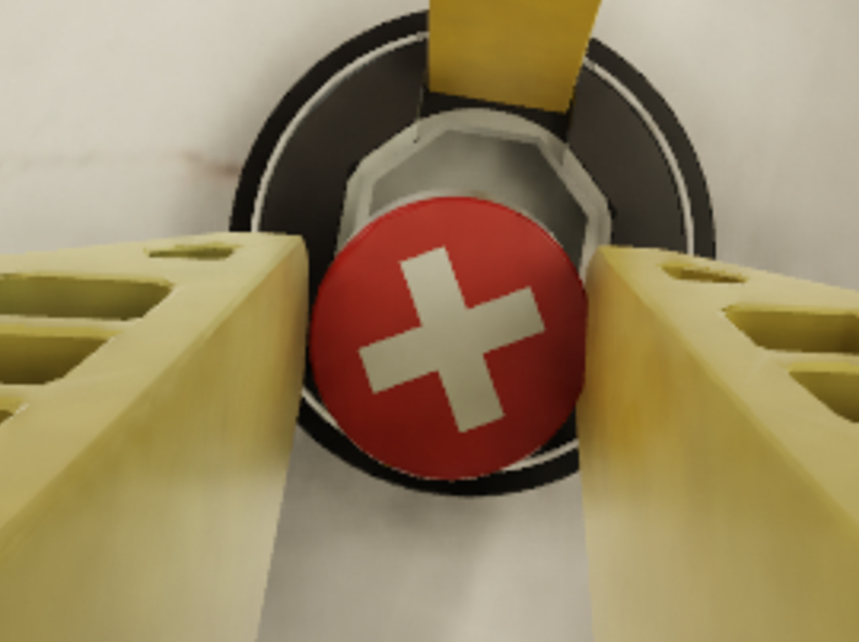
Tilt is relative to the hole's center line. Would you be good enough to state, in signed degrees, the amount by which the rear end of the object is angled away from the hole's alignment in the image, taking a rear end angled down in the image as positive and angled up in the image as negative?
+8°
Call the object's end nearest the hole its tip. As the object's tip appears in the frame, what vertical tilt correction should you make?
Tip tilted down
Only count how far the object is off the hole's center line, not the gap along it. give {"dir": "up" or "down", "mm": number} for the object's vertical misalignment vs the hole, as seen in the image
{"dir": "down", "mm": 4.2}
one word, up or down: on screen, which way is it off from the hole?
down
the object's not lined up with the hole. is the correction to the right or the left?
to the right
